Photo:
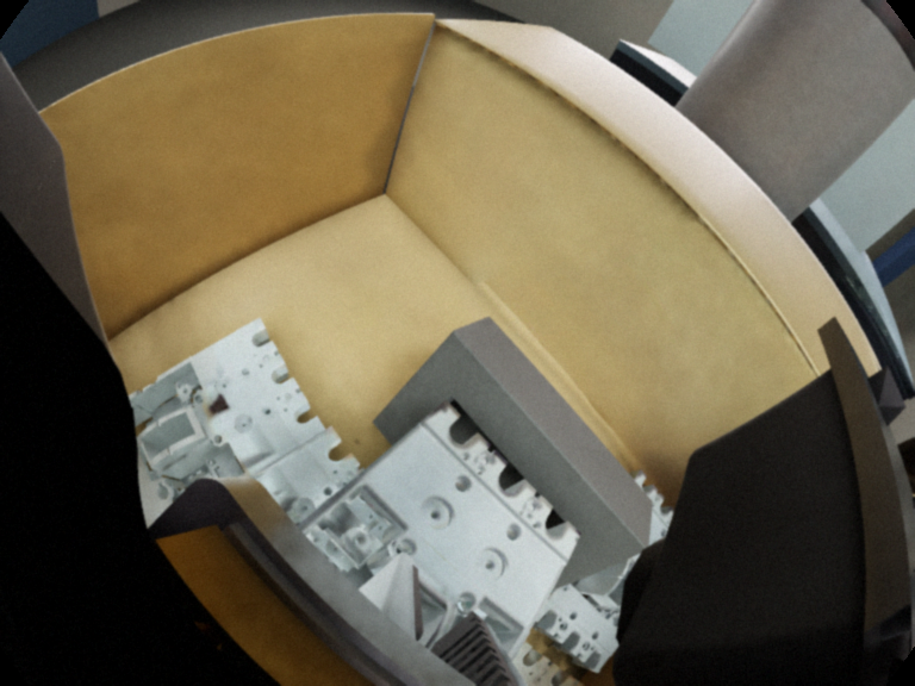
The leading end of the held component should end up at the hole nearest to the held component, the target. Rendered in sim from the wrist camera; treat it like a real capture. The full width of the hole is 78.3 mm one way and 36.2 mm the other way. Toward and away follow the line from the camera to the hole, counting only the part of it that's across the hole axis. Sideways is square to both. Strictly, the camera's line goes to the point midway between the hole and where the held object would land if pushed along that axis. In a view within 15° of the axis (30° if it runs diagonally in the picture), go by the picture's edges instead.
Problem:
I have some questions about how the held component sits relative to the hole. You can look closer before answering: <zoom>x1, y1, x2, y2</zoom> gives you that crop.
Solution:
<zoom>330, 230, 670, 570</zoom>
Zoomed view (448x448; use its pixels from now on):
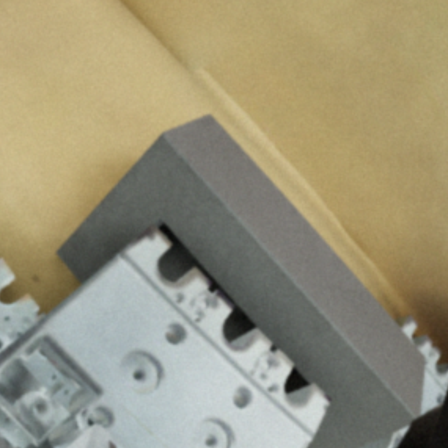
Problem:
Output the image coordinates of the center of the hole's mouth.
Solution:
[204, 332]
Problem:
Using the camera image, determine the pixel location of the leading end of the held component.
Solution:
[214, 335]
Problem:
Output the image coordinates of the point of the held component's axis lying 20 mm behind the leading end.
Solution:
[179, 380]
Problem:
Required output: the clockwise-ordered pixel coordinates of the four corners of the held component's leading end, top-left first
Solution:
[153, 223], [331, 399], [263, 423], [107, 271]
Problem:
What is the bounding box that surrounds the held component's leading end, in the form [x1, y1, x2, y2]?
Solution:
[107, 223, 331, 423]
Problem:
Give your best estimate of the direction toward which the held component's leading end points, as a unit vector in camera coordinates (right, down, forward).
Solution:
[0.54, -0.38, 0.75]
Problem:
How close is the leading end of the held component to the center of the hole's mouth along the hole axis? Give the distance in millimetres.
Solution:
14 mm
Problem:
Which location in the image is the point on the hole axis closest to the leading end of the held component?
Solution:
[185, 354]
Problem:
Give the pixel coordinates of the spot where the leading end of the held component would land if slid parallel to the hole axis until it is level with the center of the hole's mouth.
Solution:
[231, 313]
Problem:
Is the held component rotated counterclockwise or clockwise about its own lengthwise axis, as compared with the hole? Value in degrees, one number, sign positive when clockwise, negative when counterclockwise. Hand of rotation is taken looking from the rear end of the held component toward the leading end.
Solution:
-1
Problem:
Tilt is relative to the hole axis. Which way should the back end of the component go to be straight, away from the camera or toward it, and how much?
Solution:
Toward the camera, 12 degrees.
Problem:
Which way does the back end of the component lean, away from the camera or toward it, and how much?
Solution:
Away from the camera, 12 degrees.
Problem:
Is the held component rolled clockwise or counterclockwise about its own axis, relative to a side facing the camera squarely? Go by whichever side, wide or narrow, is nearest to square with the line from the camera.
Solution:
Clockwise
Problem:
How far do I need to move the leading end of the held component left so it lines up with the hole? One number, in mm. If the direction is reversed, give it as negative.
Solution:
+3
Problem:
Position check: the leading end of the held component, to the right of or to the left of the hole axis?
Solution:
Right
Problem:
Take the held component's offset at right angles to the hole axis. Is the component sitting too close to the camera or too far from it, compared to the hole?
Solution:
Too close
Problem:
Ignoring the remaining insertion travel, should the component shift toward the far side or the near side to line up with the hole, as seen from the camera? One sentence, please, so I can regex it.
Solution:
It should shift toward the far side.
